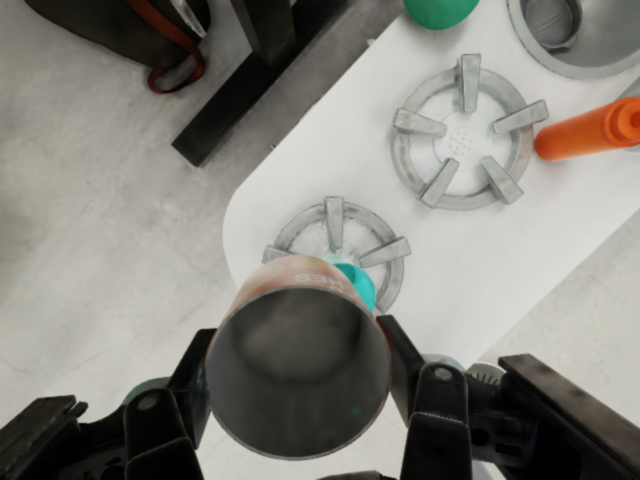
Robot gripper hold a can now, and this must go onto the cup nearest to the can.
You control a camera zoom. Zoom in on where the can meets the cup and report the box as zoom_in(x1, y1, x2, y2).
zoom_in(180, 130, 450, 400)
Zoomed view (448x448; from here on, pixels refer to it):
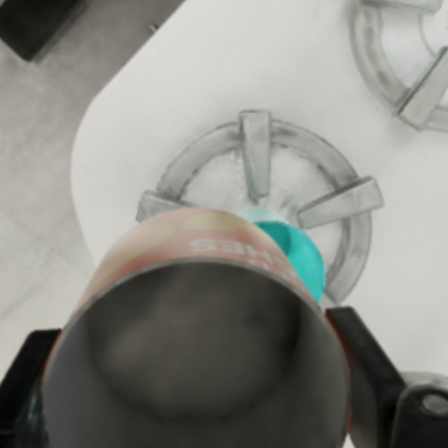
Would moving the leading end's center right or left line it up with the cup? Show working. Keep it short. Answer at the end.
Leading end at (195, 310), cup at (268, 278)
Gap along the axis ≈ 59.1 mm
Pushed straight on, it lands at (202, 260)
Its miss has a component of 63.9 px left
Scale that way ≈ 2.39 px/mm
Offset = 63.9 / 2.39 = 26.7 mm
So: right
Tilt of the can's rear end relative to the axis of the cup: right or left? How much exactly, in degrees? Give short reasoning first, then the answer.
Leading end at (195, 310)
50 mm back along its center line: (198, 395)
If it were straight, that would be at (184, 392)
The difference has a component of 14.1 px right
At about 4.61 px/mm, that's 14.1 / 4.61 = 3.1 mm
Its rear end leans asin(3.1 / 50) = 4° that way, so its leading end points left
So: right, 4°
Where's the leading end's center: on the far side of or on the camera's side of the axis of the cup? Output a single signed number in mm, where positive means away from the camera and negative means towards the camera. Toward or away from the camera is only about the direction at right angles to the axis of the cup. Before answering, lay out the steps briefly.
Leading end at (195, 310), cup at (268, 278)
Gap along the axis ≈ 59.1 mm
Pushed straight on, it lands at (202, 260)
Its miss has a component of 23.4 px towards the camera
Scale that way ≈ 2.33 px/mm
Offset = 23.4 / 2.33 = 10.0 mm
So: -10.0
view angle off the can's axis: 21°
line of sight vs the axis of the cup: 18°
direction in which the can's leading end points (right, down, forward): [-0.08, -0.14, 0.99]
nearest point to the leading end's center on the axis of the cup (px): (284, 334)
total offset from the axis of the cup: 28.6 mm
